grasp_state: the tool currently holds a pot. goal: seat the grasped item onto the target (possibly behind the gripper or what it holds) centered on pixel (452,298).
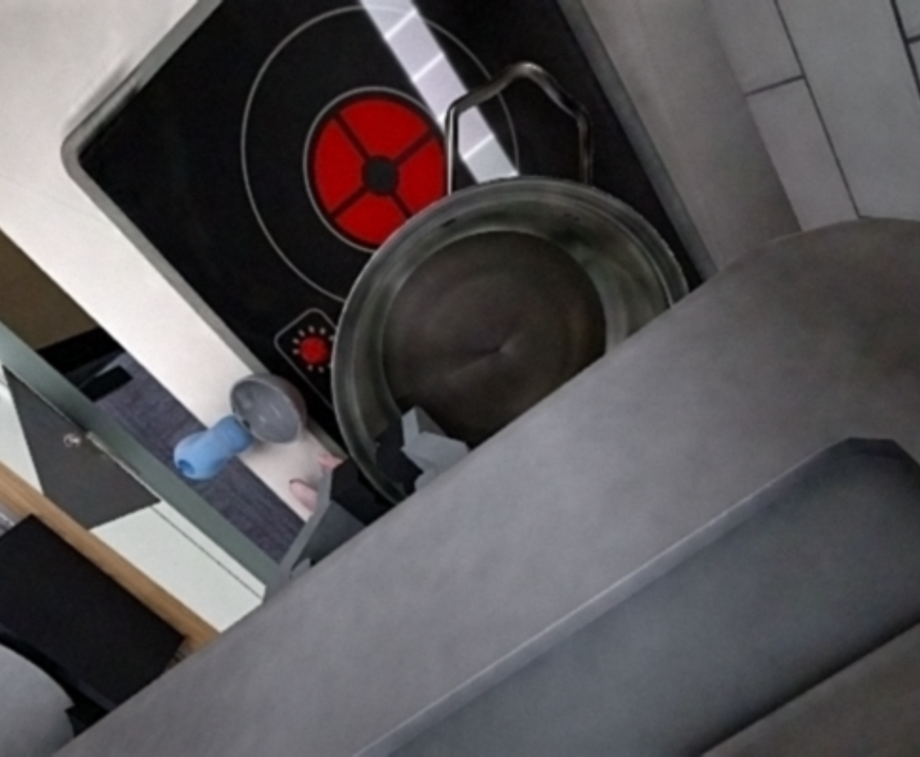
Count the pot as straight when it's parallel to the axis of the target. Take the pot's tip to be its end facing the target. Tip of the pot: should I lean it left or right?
Right.

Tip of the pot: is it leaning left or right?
Left.

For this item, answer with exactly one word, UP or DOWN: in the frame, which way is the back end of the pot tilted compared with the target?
UP

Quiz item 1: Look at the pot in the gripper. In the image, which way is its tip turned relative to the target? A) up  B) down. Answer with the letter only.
B

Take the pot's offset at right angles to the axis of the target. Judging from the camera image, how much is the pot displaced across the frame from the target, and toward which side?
19 mm toward the right

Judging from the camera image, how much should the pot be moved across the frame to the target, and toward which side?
19 mm toward the left

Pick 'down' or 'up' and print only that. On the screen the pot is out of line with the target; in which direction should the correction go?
up

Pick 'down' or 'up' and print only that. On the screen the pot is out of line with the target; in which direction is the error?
down
